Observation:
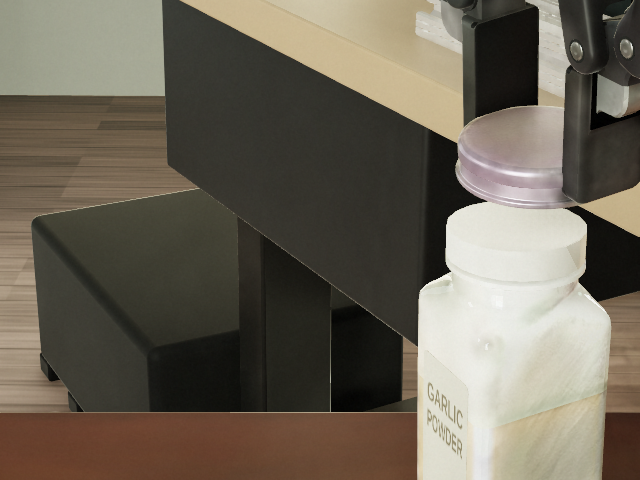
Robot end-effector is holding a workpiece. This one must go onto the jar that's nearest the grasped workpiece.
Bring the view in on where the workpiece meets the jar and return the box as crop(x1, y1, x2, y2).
crop(270, 0, 640, 370)
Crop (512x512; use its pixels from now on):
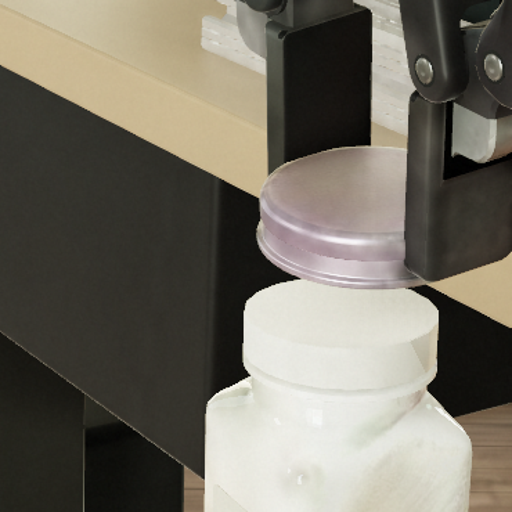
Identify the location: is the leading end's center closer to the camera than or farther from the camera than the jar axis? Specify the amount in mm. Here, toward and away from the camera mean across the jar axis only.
closer, 3.1 mm
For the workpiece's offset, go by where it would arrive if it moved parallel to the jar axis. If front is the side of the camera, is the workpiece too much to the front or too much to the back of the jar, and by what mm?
Too much to the front, 3.1 mm.
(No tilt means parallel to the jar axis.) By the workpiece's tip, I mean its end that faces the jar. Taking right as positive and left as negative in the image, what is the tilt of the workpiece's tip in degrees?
2.0°
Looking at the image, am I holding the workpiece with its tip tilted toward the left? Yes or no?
No
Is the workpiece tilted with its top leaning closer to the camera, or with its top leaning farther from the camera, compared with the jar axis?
closer
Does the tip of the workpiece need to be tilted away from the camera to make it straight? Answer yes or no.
no
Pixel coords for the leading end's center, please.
(370, 239)
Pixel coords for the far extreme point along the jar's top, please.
(343, 276)
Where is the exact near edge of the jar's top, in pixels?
(339, 348)
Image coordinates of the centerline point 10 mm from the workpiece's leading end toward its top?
(371, 192)
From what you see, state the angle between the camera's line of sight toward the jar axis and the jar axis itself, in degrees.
68.3 deg
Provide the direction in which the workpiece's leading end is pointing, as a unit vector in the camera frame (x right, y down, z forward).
[0.06, 0.88, 0.47]
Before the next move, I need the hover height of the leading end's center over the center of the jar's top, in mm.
16.6 mm
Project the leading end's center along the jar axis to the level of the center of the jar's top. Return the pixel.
(367, 318)
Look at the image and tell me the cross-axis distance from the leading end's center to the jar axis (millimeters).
6.0 mm
